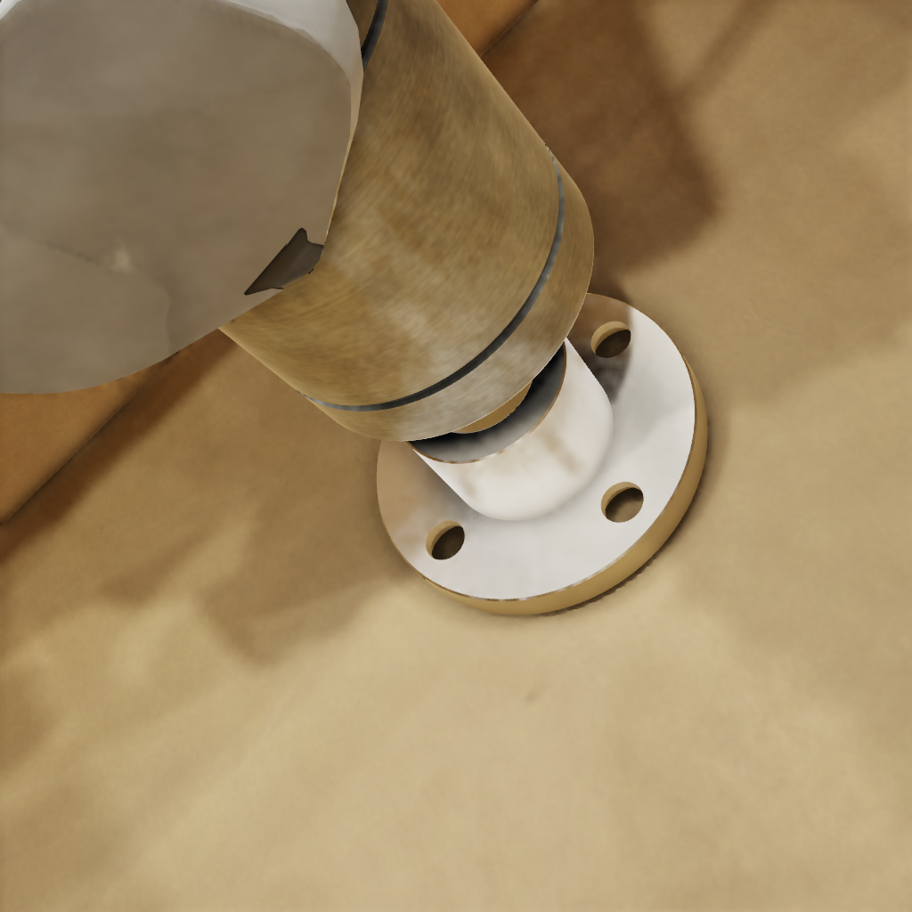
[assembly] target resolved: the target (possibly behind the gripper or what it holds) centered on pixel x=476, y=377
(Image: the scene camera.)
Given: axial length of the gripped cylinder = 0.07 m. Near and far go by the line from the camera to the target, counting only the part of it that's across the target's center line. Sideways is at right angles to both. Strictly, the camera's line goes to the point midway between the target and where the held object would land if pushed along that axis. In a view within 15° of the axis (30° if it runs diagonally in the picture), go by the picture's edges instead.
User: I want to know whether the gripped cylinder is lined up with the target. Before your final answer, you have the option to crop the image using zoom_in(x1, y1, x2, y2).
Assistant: zoom_in(130, 20, 670, 560)
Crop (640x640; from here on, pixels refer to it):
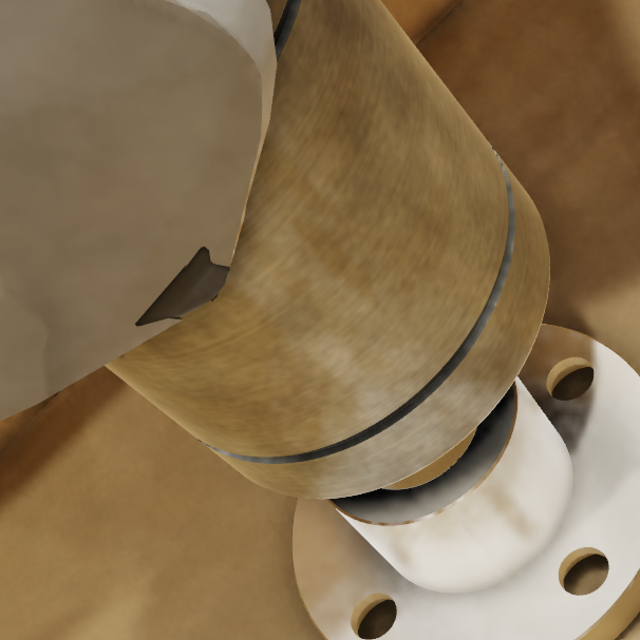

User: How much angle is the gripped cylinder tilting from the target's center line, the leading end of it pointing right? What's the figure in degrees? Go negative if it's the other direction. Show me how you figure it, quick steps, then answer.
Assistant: Leading end at (369, 320)
20 mm back along its center line: (287, 236)
If it were straight, that would be at (296, 230)
The difference has a component of 11.2 px left
At about 8.4 px/mm, that's 11.2 / 8.4 = 1.3 mm
Its top leans asin(1.3 / 20) = 4° that way, so its leading end points right
=> 4

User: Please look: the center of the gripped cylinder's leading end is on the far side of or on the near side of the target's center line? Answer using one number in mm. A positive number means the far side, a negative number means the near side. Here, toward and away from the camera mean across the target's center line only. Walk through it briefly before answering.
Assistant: Leading end at (369, 320), target at (411, 423)
Gap along the axis ≈ 3.9 mm
Pushed straight on, it lands at (382, 336)
Its miss has a component of 85.7 px to the far side
Scale that way ≈ 5.93 px/mm
Offset = 85.7 / 5.93 = 14.5 mm
=> 14.5

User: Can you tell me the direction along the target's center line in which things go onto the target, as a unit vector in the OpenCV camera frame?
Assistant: [0.42, 0.45, 0.79]

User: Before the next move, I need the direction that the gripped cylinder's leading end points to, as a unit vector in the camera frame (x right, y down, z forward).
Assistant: [0.48, 0.41, 0.77]

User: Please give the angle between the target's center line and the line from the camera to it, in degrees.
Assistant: 40°
